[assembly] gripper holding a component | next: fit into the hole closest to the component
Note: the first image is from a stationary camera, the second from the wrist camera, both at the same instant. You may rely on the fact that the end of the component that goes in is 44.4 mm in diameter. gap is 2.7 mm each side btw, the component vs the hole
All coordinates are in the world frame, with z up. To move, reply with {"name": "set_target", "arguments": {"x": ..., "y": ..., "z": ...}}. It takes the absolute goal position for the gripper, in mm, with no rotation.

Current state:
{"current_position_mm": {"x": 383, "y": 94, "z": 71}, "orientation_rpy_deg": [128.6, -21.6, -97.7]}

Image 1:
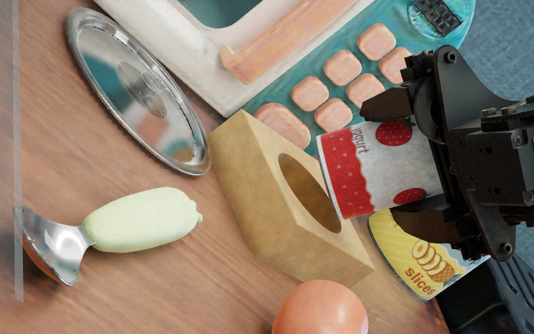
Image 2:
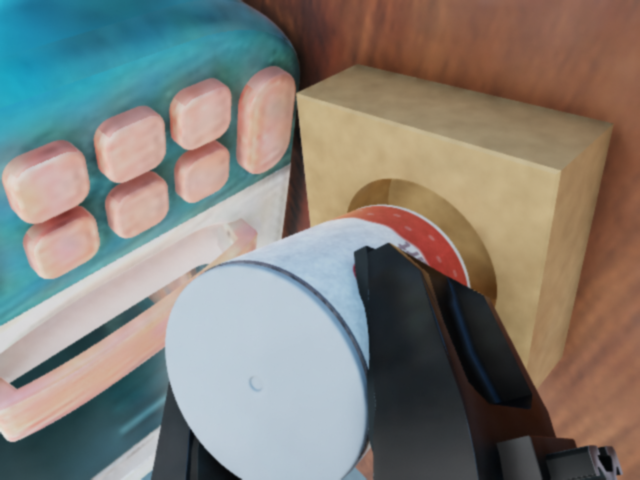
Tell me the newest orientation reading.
[128.6, -21.6, -97.7]
